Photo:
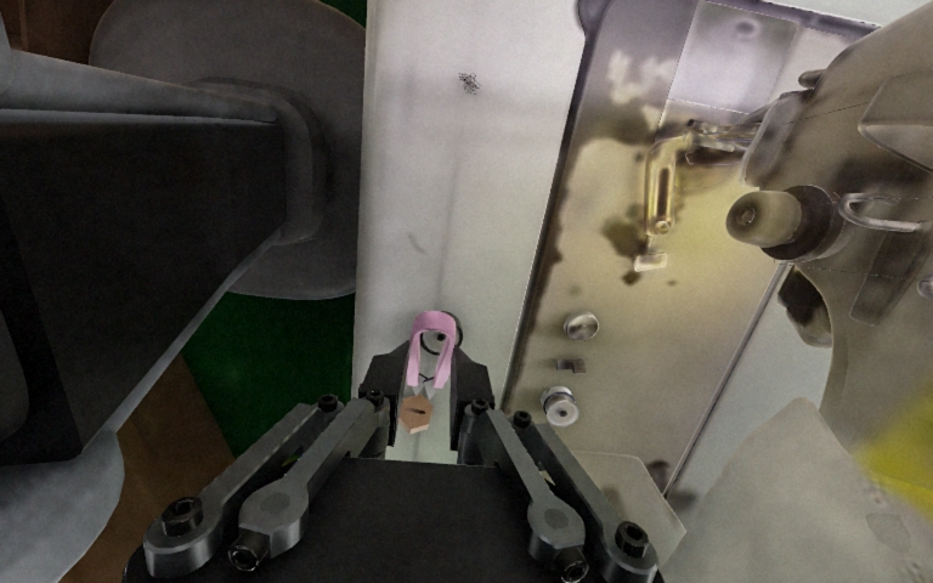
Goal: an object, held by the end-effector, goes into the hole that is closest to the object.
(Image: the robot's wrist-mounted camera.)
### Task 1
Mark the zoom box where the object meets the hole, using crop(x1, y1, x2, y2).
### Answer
crop(370, 320, 500, 450)
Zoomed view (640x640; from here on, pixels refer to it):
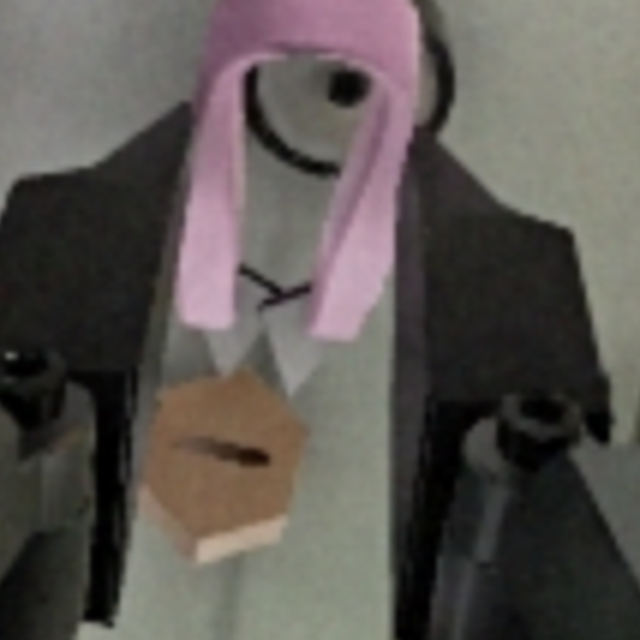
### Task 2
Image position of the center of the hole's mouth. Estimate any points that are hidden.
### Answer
(223, 450)
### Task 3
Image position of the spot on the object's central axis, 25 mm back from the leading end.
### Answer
(268, 322)
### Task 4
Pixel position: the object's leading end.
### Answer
(257, 384)
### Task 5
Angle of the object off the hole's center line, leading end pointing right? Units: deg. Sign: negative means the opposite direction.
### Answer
1.1
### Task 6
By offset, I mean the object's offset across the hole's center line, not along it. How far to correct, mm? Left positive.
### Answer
2.6 mm
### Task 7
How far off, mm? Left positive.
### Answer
-2.6 mm
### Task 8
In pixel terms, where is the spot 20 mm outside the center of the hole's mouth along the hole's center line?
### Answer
(232, 408)
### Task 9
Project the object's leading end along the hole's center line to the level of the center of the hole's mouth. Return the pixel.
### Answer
(240, 457)
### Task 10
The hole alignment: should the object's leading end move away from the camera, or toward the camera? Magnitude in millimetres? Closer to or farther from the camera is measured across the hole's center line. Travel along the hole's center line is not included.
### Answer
Away, 0.6 mm
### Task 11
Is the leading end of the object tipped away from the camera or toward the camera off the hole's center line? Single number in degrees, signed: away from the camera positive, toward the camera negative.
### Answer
1.4
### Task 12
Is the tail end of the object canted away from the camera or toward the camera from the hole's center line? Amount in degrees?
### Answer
Toward, 1.4 deg
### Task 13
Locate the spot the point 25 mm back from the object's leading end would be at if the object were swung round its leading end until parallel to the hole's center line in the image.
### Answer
(273, 318)
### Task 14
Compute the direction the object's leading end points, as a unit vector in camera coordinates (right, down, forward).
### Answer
[-0.15, 0.55, 0.82]
